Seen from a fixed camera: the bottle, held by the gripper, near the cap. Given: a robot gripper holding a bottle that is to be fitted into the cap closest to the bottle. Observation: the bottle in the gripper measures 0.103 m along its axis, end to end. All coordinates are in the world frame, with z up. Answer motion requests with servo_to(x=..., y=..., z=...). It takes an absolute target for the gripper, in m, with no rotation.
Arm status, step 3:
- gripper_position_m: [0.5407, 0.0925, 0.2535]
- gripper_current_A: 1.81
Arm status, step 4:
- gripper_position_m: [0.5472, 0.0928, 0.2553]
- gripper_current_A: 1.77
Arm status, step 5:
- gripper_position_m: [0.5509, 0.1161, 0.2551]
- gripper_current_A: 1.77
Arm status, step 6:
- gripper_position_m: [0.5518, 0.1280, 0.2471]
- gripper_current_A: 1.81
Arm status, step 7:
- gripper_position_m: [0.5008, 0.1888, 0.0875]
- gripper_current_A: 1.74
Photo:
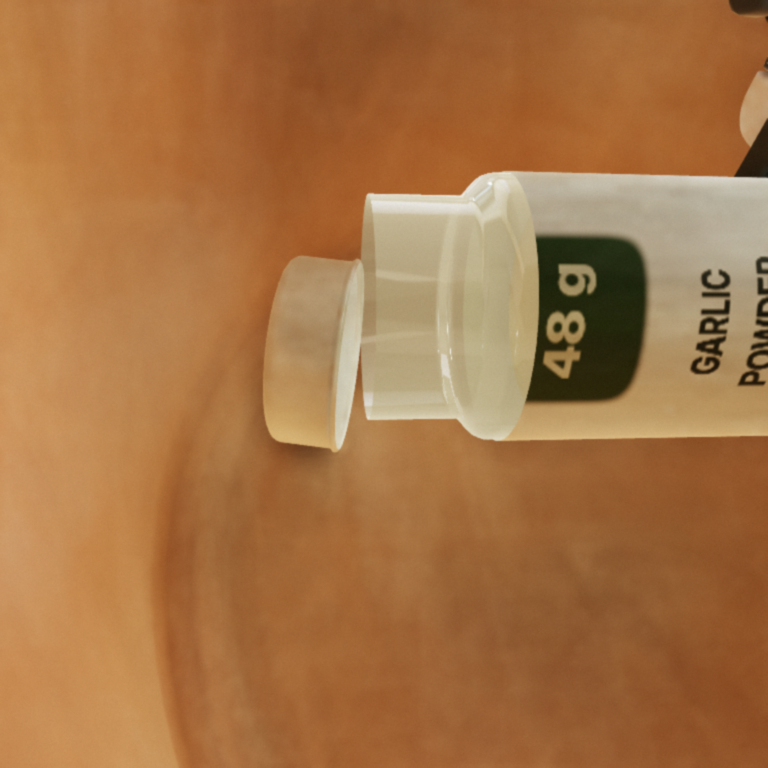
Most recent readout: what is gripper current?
1.74 A
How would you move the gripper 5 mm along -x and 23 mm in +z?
servo_to(x=0.4958, y=0.1888, z=0.1105)
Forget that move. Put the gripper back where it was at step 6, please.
servo_to(x=0.5518, y=0.1280, z=0.2471)
